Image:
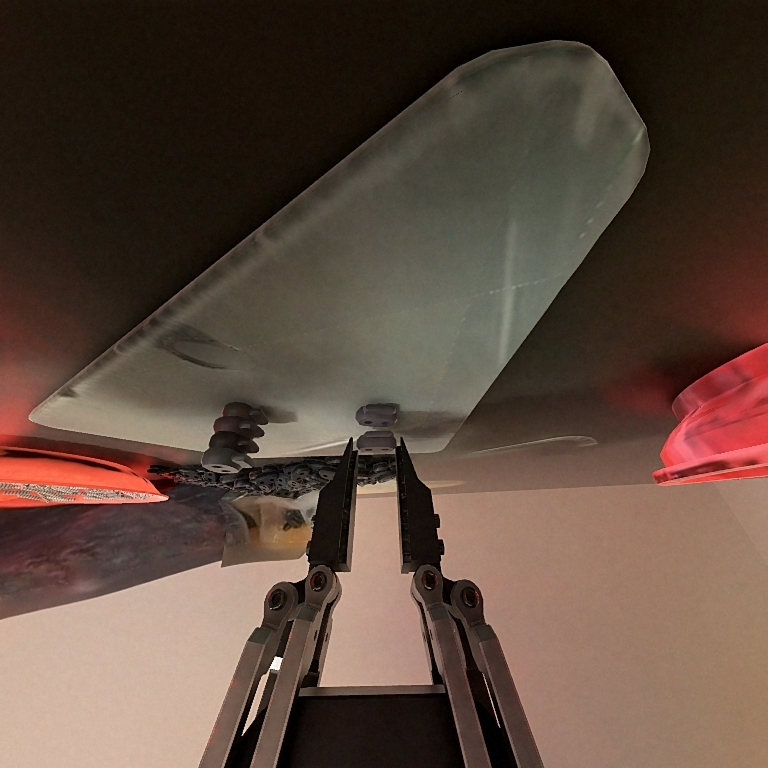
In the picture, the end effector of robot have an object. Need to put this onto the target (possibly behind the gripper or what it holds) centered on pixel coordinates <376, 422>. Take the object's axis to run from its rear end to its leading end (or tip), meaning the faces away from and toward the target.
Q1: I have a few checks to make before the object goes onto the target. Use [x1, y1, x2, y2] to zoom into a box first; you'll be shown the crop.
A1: [320, 390, 420, 490]
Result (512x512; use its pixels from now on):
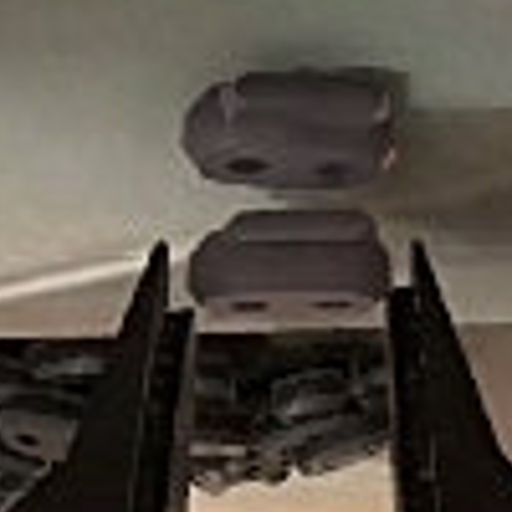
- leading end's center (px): (289, 240)
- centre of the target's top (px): (290, 168)
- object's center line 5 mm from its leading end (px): (289, 285)
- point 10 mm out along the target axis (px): (292, 264)
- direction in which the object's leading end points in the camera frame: [-0.01, -0.88, 0.47]
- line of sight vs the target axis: 69 deg
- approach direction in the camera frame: [-0.03, -0.86, 0.50]
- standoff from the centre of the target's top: 2.8 mm
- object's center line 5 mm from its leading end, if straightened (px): (290, 285)
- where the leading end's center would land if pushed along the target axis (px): (289, 215)
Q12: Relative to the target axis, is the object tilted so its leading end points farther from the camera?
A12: no
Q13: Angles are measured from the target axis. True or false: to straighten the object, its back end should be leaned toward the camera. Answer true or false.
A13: true
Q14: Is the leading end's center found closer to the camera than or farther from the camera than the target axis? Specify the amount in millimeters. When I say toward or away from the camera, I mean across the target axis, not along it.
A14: 14.3 mm farther
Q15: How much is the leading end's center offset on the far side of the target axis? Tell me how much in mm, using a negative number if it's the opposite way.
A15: 14.3
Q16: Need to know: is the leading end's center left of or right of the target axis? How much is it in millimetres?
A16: 0.2 mm left
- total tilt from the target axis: 3 deg
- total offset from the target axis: 14.3 mm
